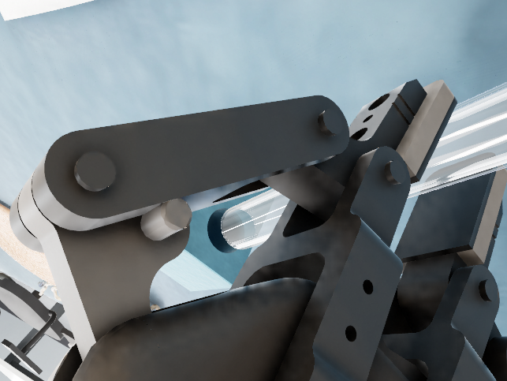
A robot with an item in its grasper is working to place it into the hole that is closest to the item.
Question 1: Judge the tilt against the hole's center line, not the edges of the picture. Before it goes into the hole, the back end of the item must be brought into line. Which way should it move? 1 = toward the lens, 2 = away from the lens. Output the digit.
2

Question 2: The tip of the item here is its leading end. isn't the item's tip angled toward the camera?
no

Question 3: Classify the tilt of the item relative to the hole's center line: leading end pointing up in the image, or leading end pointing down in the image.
Down

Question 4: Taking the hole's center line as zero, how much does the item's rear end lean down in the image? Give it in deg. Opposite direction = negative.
-3.9

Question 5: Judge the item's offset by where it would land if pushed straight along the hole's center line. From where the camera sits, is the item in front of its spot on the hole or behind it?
behind

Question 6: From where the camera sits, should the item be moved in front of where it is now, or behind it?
in front
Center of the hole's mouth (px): (226, 230)
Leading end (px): (239, 228)
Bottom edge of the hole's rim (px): (232, 252)
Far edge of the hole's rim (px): (243, 226)
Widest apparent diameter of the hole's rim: 46 px
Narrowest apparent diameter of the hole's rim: 37 px
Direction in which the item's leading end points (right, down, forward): [-0.55, 0.22, 0.81]
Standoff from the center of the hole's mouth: 2.0 mm
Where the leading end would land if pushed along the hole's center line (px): (236, 228)
